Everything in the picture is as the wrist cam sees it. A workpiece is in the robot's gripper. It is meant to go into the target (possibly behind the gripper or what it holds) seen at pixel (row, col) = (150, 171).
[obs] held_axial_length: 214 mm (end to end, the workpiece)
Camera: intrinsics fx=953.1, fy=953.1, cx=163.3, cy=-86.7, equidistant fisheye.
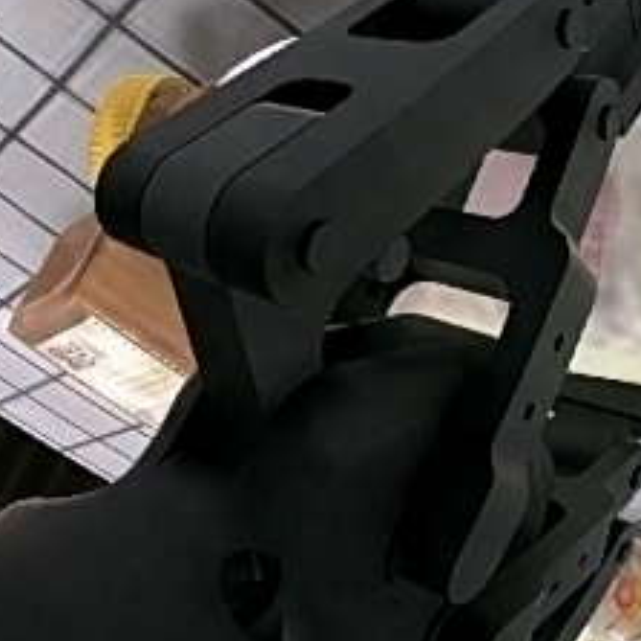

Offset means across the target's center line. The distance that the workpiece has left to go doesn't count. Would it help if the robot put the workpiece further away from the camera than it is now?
Yes
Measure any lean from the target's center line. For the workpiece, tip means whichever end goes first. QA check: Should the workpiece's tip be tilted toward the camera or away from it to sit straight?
The tip should be tilted 17.1° toward the camera.
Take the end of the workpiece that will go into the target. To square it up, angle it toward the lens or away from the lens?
Toward the lens
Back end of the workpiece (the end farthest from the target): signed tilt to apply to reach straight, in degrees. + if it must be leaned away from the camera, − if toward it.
17.1°
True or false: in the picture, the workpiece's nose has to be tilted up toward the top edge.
False
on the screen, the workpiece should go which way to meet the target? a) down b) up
b
